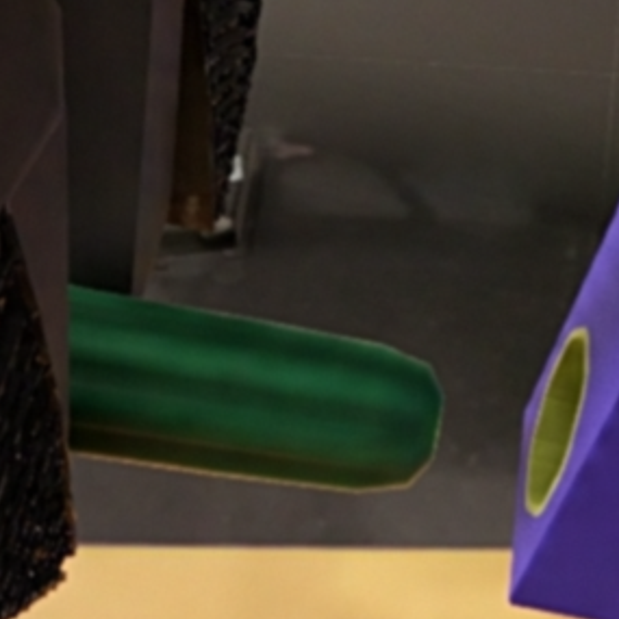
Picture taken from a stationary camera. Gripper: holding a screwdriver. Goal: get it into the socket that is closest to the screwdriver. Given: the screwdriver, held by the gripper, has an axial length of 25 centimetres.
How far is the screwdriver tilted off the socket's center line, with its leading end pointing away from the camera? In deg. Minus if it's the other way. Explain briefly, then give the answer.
If it were straight, the screwdriver would be seen about 85° from end-on
It's seen about 91° from end-on
Its back end leans 91 - 85 = 6° farther from the camera, so its leading end points closer to the camera
Final answer: -6
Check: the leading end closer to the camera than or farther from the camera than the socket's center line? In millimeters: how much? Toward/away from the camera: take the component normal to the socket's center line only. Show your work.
Leading end at (438, 428), socket at (555, 420)
Gap along the axis ≈ 16.3 mm
Pushed straight in, it lands at (540, 453)
Its miss has a component of 6.5 px farther from the camera
Scale that way ≈ 1.28 px/mm
Offset = 6.5 / 1.28 = 5.1 mm
Final answer: 5.1 mm farther
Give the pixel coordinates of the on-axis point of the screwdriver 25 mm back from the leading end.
(269, 401)
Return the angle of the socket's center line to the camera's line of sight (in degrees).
78
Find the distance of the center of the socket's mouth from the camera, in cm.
15.1 cm
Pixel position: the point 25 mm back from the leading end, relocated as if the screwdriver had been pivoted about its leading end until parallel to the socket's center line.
(270, 387)
